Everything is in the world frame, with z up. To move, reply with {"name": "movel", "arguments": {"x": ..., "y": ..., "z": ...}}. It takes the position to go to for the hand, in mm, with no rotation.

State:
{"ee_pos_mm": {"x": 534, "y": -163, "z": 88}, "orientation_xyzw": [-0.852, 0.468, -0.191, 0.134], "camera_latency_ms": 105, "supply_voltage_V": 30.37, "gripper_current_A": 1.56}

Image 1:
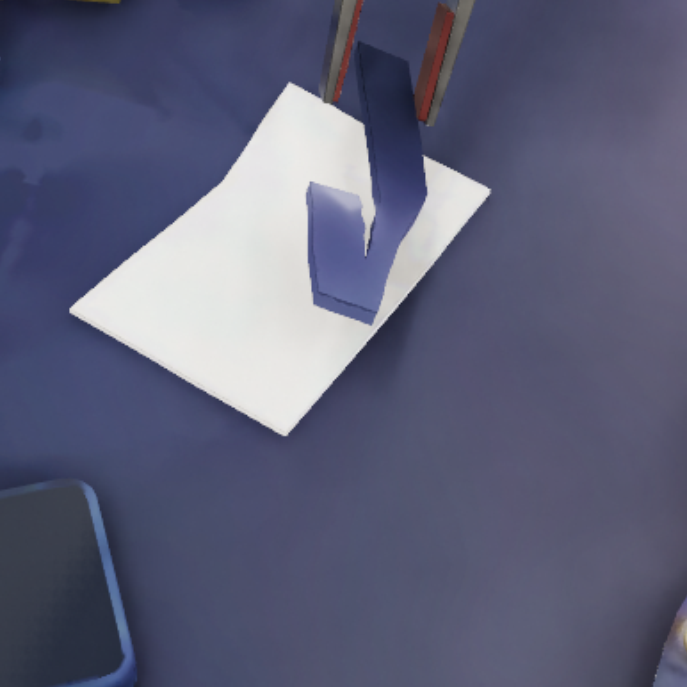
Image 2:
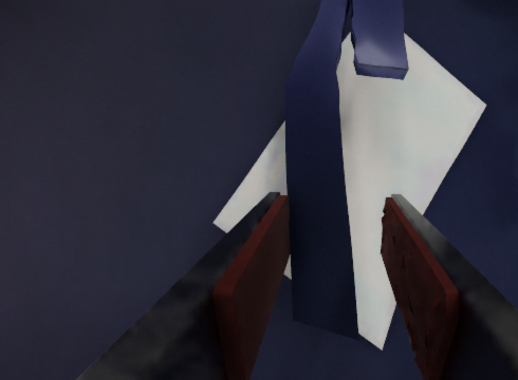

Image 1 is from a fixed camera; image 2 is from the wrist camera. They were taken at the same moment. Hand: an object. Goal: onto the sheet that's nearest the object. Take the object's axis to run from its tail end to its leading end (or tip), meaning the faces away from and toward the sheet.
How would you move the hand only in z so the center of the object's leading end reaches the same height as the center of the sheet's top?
{"name": "movel", "arguments": {"x": 534, "y": -163, "z": 51}}
